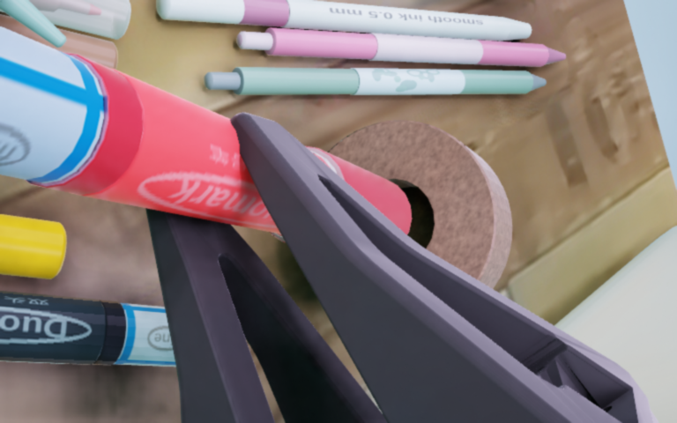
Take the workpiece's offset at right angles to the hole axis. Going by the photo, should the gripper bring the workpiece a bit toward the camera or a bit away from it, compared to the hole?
A bit away from the camera, 4 mm.
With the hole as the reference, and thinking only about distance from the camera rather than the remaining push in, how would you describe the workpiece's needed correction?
Further from the camera
